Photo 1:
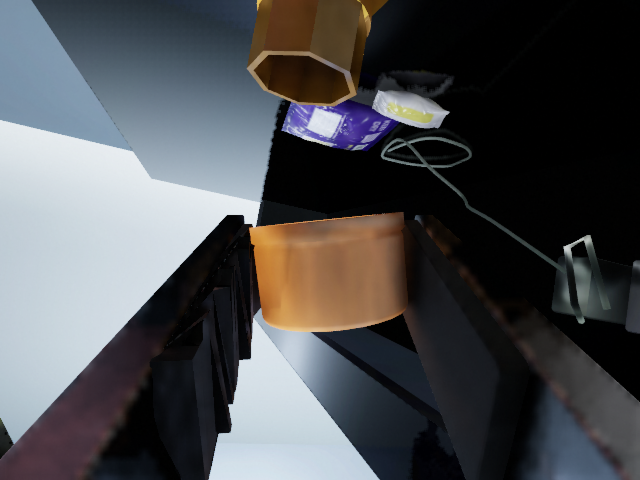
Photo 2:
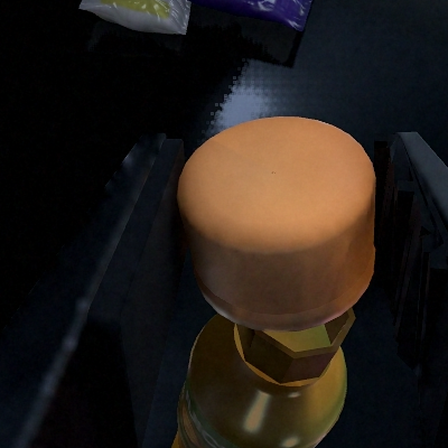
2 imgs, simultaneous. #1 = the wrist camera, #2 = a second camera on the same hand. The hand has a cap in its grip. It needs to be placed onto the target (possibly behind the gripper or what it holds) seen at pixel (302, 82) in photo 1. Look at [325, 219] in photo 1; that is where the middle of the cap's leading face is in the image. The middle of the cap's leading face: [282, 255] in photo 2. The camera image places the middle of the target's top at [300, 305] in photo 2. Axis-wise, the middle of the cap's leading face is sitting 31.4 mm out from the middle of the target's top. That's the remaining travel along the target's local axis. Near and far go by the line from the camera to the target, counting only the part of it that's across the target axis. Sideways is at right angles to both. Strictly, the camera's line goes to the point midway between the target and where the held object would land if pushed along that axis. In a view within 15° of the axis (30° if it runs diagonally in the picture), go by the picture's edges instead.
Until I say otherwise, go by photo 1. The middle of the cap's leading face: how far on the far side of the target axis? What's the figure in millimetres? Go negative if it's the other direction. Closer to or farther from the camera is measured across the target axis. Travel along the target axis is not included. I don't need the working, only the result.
-8.6
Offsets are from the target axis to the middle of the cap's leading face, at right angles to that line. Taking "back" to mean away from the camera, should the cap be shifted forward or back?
back
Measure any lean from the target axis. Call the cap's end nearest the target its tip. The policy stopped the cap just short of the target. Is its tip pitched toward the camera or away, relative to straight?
Its tip is pitched toward the camera.
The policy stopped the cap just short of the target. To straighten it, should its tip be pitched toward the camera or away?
Its tip should be pitched away from the camera.
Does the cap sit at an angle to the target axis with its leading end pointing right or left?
left
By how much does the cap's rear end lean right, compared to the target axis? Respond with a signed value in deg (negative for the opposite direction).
16
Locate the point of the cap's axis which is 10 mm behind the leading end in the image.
[330, 268]
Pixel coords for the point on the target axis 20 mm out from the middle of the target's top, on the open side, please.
[286, 166]
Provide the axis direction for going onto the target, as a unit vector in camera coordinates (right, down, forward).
[0.17, -0.98, 0.06]
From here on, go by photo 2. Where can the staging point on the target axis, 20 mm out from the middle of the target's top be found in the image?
[324, 258]
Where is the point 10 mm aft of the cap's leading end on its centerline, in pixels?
[278, 215]
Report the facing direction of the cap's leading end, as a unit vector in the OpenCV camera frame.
[0.13, 0.69, 0.72]
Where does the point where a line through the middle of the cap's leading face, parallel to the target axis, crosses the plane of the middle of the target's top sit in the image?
[253, 333]
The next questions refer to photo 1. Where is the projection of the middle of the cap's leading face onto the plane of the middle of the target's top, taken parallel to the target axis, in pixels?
[351, 72]
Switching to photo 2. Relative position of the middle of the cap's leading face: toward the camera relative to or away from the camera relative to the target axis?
toward
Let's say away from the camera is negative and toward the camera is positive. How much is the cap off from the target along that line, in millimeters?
+11.4 mm
